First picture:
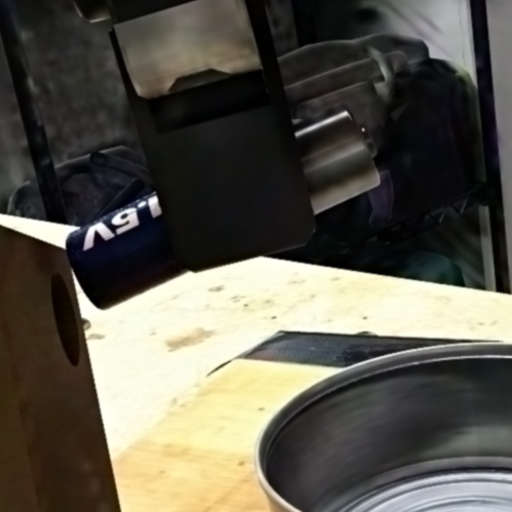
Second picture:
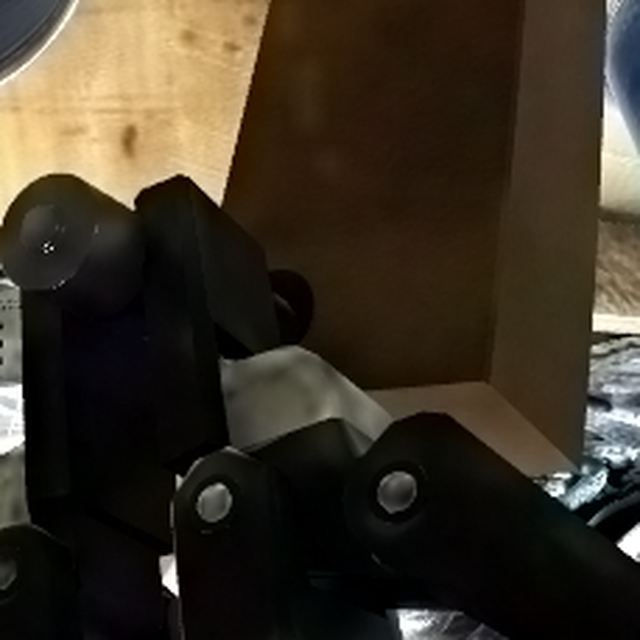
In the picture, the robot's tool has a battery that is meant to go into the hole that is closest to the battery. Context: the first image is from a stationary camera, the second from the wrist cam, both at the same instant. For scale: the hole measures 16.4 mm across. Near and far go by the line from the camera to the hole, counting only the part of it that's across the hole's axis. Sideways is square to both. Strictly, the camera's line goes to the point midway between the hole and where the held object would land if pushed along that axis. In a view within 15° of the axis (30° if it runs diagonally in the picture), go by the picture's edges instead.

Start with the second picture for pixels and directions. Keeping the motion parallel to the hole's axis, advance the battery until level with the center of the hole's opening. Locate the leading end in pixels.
[276, 356]

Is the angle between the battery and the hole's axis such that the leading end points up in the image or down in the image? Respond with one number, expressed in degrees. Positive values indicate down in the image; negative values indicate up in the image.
-6

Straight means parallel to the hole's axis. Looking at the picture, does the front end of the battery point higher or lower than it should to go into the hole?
higher

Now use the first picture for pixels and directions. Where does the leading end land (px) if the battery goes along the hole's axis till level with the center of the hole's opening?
[53, 280]

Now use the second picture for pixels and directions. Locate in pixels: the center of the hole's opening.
[266, 318]

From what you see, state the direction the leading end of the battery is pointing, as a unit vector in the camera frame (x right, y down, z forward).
[0.46, 0.44, 0.77]

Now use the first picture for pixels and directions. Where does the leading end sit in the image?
[85, 273]

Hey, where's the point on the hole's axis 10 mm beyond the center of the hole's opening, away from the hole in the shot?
[123, 306]

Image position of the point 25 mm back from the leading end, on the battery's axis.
[222, 208]

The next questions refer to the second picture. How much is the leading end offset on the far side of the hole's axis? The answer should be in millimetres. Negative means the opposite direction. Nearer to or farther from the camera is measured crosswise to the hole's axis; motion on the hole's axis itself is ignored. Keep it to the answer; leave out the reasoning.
-6.5

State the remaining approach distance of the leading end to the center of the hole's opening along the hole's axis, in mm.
5.3 mm

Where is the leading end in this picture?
[256, 341]

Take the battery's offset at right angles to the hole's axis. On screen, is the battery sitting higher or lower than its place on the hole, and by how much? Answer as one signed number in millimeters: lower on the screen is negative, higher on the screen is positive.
-3.4 mm

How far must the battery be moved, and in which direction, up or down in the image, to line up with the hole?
3.4 mm up

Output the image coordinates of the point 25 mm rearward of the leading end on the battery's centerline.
[161, 291]

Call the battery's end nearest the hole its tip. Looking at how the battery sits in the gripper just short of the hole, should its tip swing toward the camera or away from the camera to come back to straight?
Its tip should swing 12° toward the camera.

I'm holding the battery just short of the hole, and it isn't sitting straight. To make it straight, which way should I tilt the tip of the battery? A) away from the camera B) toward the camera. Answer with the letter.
B

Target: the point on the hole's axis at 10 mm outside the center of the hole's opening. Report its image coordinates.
[228, 287]

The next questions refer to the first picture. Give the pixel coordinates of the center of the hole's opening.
[66, 318]

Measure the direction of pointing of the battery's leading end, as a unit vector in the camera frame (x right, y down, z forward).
[-0.89, 0.40, 0.20]
